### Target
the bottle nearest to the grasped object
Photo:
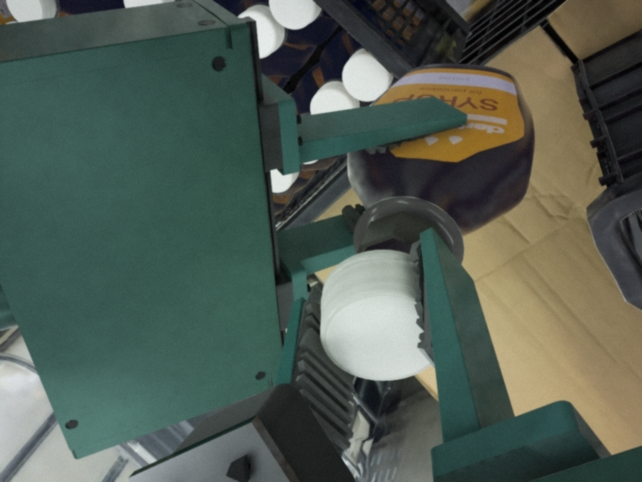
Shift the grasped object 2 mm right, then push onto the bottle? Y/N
No. Tilt the grasped object's back end 15° left, pivoting on its leading end. Then make that move, and guide it straight on.
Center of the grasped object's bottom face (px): [381, 296]
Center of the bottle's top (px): [397, 275]
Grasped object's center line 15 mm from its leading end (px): [383, 330]
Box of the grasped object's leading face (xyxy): [322, 248, 441, 338]
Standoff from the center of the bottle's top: 12 mm
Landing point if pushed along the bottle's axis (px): [390, 273]
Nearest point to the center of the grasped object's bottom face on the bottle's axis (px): [388, 298]
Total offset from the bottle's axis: 2 mm
